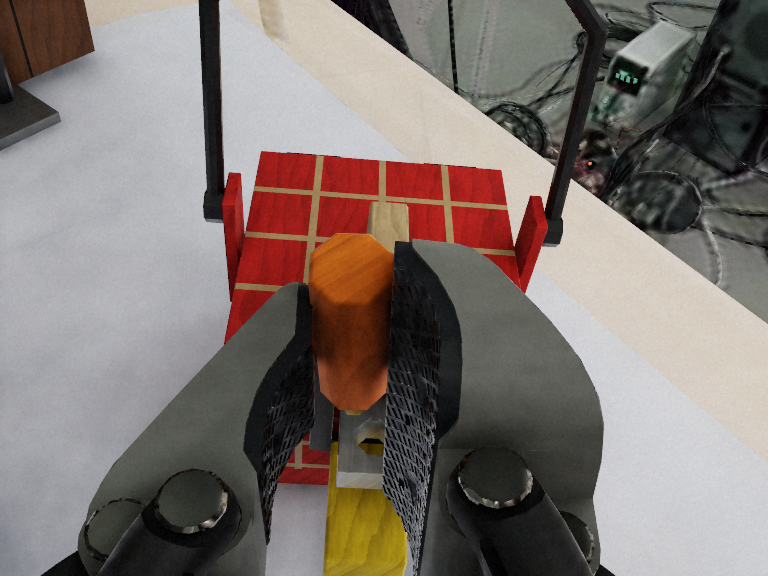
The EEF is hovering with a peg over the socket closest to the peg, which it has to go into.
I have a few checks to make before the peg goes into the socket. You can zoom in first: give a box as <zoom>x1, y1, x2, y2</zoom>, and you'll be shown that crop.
<zoom>240, 250, 440, 450</zoom>
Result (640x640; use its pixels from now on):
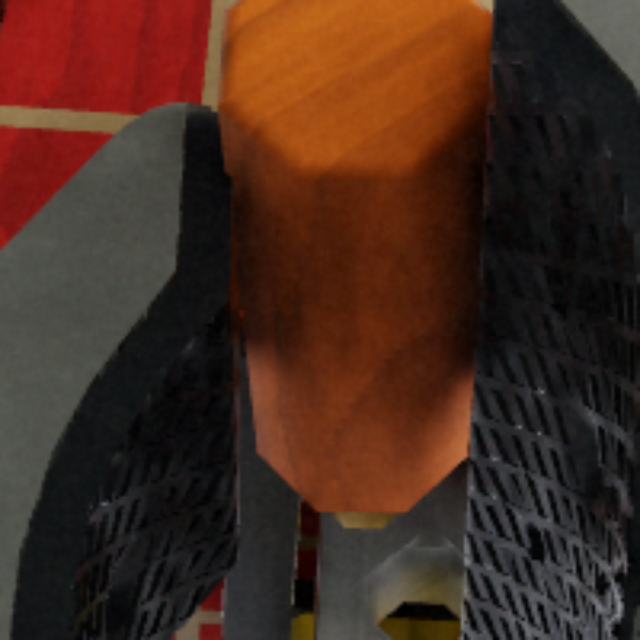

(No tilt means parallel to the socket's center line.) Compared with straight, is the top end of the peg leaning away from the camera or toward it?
Toward

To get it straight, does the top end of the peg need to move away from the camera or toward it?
Away

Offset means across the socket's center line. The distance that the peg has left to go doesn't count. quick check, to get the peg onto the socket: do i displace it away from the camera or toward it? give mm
toward the camera, 1 mm

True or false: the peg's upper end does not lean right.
true

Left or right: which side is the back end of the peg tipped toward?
Left
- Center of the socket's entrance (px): [430, 602]
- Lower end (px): [365, 507]
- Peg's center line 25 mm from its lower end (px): [362, 353]
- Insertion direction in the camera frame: [-0.09, 0.68, 0.73]
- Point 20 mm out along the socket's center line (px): [455, 439]
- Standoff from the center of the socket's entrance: 9 mm
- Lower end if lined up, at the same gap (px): [440, 532]
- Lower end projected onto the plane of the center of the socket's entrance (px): [357, 577]
